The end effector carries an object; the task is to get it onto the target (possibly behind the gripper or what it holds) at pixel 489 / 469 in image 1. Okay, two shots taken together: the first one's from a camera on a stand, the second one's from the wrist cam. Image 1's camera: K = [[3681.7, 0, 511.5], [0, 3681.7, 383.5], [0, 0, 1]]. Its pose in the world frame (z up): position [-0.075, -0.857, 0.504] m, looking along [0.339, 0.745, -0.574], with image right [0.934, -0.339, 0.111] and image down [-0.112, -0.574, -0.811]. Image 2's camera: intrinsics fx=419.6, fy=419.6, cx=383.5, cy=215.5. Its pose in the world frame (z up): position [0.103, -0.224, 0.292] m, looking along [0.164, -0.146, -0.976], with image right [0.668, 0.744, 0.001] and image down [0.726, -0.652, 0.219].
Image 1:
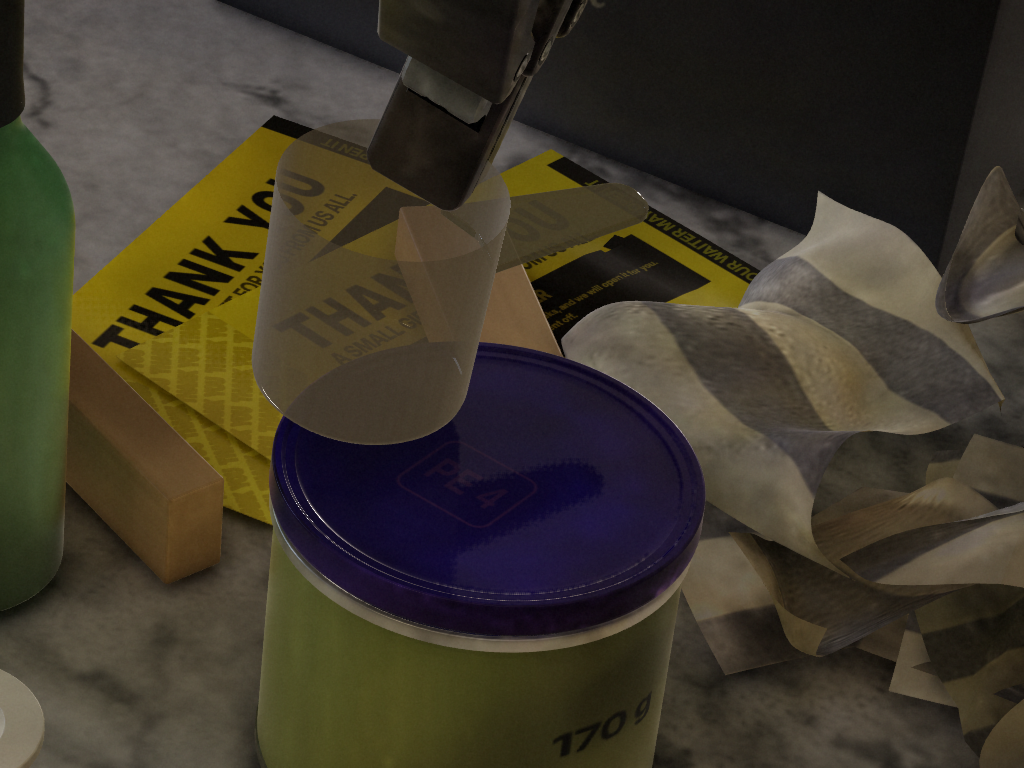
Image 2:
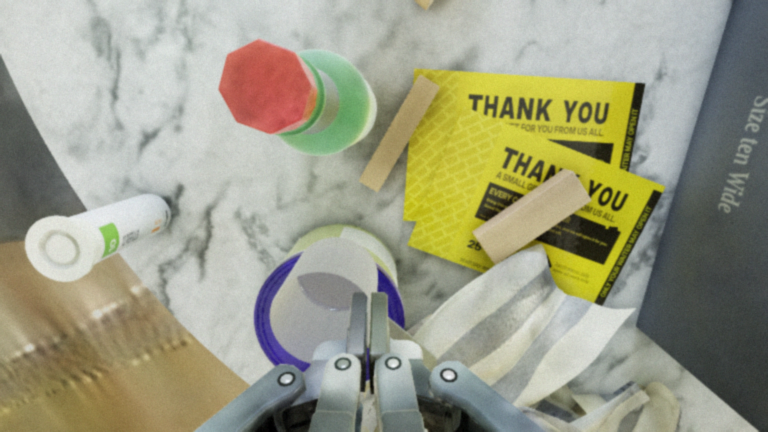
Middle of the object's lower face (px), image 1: [358, 379]
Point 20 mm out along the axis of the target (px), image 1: [500, 387]
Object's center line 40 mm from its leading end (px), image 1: [387, 220]
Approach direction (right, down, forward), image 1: [-0.11, 0.81, 0.57]
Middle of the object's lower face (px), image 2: [337, 273]
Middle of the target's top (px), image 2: [329, 322]
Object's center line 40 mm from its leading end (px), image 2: [325, 311]
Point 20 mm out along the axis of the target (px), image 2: [324, 340]
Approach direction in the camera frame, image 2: [0.00, -0.22, 0.98]
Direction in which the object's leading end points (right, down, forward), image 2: [0.03, -0.29, 0.96]
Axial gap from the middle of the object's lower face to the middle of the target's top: 6.4 mm
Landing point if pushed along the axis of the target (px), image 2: [338, 269]
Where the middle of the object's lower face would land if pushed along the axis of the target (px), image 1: [355, 405]
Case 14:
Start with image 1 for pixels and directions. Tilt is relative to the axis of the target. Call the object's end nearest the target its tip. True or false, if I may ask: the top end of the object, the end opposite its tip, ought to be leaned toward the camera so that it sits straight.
False
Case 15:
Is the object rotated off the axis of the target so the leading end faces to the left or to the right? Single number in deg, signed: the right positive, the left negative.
-3
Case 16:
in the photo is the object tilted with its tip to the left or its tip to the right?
left
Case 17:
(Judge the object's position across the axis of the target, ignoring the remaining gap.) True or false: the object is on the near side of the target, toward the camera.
False
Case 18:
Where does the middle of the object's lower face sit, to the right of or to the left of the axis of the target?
Left
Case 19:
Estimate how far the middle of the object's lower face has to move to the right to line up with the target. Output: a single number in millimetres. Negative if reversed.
28.1
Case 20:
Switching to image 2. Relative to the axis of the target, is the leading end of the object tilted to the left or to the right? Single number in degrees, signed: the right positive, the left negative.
1
